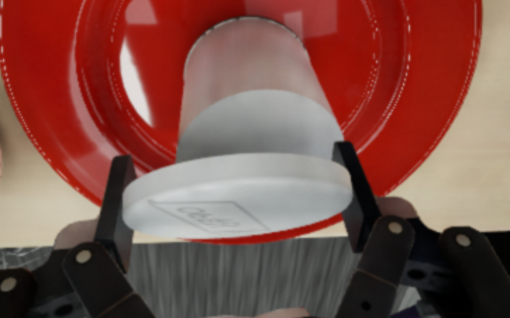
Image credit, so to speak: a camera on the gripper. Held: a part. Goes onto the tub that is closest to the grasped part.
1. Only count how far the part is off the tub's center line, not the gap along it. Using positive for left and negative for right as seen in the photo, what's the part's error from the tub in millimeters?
+10 mm

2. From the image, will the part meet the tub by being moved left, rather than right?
No

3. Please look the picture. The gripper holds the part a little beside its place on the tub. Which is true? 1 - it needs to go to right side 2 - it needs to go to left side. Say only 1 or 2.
1

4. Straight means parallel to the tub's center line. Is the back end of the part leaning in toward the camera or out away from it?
away

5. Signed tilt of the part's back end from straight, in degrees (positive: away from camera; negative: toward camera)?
+32°

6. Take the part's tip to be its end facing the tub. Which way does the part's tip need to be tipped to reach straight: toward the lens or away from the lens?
Away from the lens, by 32°.

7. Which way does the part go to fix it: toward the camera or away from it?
Away from the camera, 12 mm.

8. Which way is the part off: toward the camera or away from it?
Toward the camera, 12 mm.

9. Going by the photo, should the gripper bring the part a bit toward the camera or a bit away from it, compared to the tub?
A bit away from the camera, 12 mm.
